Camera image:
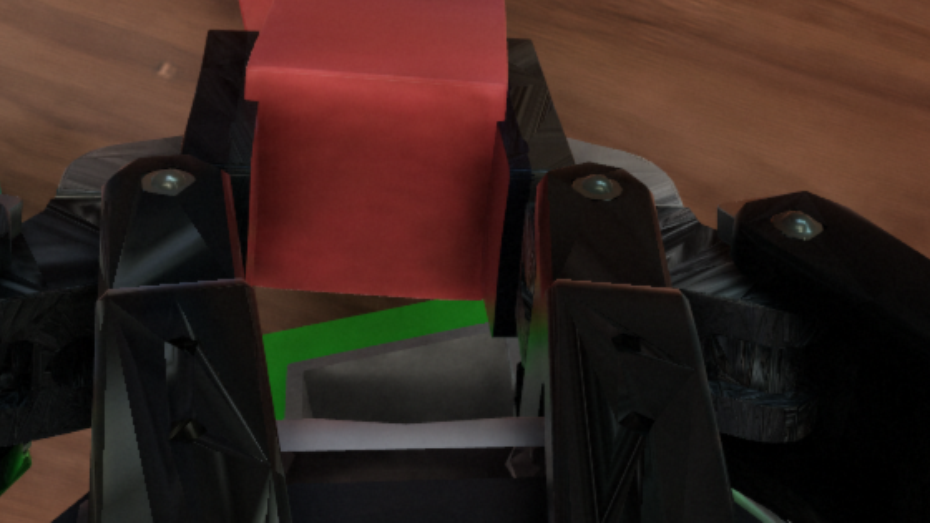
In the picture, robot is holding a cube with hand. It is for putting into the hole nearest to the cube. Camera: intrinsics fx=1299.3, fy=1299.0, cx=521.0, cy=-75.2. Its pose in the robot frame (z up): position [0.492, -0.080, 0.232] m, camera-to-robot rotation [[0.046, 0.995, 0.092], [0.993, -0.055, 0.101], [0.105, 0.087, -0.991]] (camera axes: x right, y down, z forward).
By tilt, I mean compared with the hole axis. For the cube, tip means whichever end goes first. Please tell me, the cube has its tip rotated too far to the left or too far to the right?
Too far to the left.

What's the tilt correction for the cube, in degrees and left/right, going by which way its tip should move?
13° right

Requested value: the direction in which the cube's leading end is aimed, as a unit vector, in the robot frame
[0.97, -0.12, -0.23]

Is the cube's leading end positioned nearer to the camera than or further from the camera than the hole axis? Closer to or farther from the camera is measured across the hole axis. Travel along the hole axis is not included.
nearer

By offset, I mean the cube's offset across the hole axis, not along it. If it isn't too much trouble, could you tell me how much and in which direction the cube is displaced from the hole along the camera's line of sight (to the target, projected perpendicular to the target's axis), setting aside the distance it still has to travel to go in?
1.6 mm toward the camera

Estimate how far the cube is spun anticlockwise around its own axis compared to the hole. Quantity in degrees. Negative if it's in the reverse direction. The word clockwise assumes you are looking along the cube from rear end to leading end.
-7

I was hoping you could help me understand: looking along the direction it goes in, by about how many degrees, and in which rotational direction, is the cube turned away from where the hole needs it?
7° clockwise

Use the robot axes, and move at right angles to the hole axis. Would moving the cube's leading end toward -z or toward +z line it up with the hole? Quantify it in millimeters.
1.6 mm -z

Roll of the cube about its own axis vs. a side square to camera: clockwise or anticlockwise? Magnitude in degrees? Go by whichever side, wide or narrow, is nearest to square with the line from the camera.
3° clockwise

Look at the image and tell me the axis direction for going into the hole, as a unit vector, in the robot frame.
[0.97, 0.11, -0.21]
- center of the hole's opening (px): (410,418)
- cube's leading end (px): (372,228)
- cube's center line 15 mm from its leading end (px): (379,122)
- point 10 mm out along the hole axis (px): (398,356)
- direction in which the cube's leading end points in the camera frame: [-0.09, 0.95, 0.31]
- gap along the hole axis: 30.8 mm
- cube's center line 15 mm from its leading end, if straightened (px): (351,123)
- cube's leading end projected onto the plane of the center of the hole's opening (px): (411,426)
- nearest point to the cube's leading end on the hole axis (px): (372,221)
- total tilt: 13°
